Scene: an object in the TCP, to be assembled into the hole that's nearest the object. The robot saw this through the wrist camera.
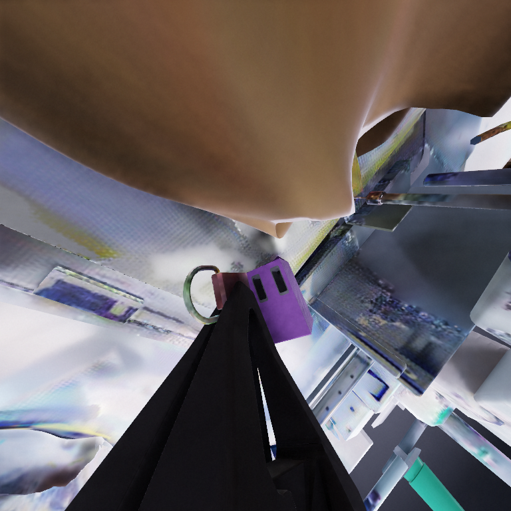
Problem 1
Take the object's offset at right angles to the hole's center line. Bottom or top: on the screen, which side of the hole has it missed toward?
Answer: top
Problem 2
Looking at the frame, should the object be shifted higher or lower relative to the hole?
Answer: Lower
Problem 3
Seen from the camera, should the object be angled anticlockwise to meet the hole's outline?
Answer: Yes
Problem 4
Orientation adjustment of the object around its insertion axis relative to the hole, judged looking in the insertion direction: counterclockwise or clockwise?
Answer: counterclockwise
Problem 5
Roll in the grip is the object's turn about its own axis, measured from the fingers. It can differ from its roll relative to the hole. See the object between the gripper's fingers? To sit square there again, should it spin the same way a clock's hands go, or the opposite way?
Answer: It should spin the opposite way to a clock's hands, by 7°.
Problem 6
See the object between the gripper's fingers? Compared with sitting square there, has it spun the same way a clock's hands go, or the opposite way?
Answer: It has spun the same way as a clock's hands, by 7°.
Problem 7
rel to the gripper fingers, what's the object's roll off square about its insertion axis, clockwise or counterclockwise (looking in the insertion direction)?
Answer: clockwise
